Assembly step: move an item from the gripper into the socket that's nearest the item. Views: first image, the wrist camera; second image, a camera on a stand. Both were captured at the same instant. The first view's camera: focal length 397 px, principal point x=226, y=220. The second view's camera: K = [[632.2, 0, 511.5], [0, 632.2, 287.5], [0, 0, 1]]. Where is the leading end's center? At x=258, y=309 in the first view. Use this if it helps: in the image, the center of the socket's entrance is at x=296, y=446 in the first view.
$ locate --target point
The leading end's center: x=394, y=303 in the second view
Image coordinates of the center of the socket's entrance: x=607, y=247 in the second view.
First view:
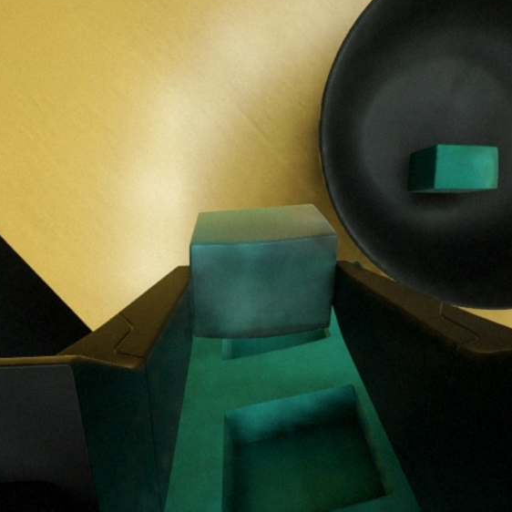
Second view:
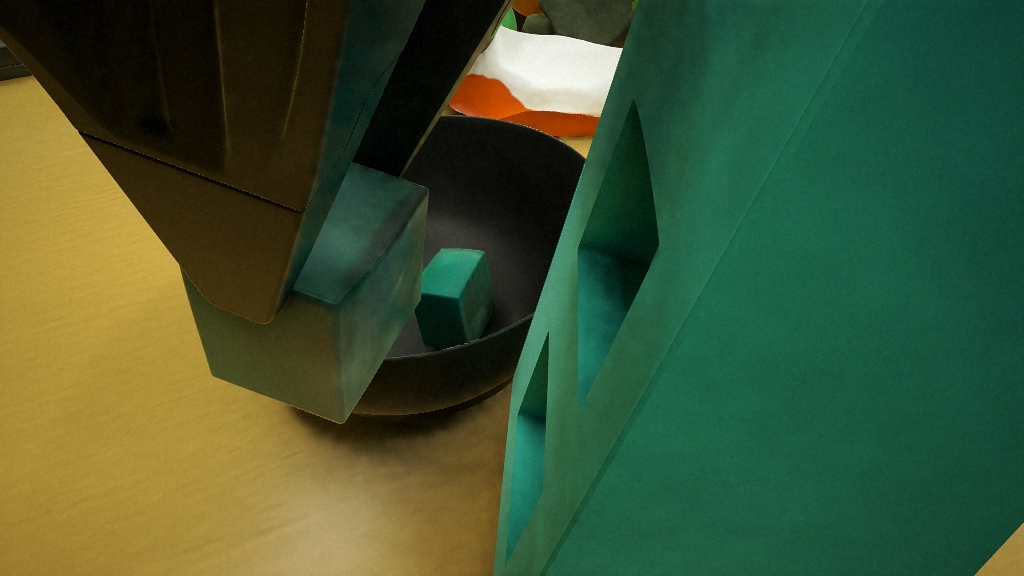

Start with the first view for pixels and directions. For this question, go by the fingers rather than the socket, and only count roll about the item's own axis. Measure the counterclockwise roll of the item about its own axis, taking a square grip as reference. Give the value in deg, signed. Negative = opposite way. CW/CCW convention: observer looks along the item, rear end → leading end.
-1

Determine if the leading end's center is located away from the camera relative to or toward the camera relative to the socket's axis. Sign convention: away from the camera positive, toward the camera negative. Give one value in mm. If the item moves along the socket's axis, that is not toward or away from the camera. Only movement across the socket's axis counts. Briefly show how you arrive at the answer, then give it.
The first view: leading end at x=258, y=309, socket at x=296, y=446
The second view: leading end at x=394, y=303, socket at x=607, y=247
Let g be the gap along the axis, d the offset away from the first view's camera, and s the offset to the right in the first view
s ≈ -1.2 mm
In the first view it looks 39.4 mm out along the axis: 0.63 g + 0.78 d + 0.01 s = 39.4
In the second view it looks 37.0 mm out along the axis: 0.98 g + 0.12 d + 0.18 s = 37.0
Solving: g = 35.3 mm, d = 22.0 mm
Answer: 22.0

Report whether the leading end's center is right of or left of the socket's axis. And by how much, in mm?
Left, 1.2 mm

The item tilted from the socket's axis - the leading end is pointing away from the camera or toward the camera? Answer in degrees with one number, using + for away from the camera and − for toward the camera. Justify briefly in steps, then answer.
If it were straight, the item would be seen about 56° from end-on
It's seen about 59° from end-on
Its rear end leans 59 - 56 = 3° away from the camera, so its leading end points toward the camera
Answer: -3

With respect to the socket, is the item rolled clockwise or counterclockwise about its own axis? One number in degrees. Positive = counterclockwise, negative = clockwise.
1

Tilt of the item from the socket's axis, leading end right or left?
Left

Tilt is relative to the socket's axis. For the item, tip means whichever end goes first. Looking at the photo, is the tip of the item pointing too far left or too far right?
It's pointing too far left.

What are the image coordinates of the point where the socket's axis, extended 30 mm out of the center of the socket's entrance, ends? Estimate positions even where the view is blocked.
x=277, y=369

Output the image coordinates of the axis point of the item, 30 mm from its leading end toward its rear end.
x=257, y=221

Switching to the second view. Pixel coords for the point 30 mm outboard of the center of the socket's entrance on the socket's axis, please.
x=438, y=211

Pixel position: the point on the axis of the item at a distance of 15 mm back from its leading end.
x=322, y=279

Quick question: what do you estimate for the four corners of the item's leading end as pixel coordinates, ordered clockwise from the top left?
x=438, y=182, x=425, y=301, x=347, y=432, x=346, y=305

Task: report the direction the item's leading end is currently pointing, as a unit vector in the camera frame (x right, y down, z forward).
[0.95, 0.30, -0.10]

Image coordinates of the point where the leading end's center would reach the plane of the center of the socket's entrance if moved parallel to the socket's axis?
x=573, y=339

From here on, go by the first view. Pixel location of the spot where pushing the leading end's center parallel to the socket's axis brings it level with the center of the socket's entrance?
x=279, y=392

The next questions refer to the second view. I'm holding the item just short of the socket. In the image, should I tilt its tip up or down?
Up

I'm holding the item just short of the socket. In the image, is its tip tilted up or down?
Down
